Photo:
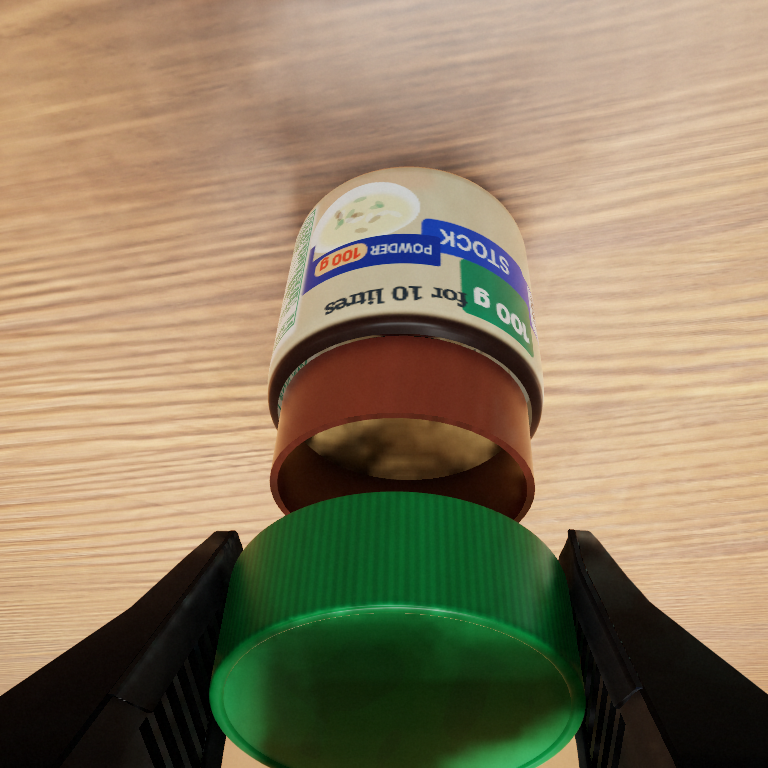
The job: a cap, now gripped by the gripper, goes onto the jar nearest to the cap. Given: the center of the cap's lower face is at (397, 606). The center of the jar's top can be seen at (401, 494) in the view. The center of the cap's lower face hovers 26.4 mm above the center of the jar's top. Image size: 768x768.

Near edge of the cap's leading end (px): (401, 490)
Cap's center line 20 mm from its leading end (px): (396, 700)
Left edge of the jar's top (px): (269, 489)
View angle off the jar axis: 58°
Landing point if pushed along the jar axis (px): (401, 494)
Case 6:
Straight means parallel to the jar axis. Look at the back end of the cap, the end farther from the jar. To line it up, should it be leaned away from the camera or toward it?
Away
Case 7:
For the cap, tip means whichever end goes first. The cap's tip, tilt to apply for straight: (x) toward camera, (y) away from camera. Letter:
x
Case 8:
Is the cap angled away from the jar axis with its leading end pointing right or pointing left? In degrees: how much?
Left, 1°
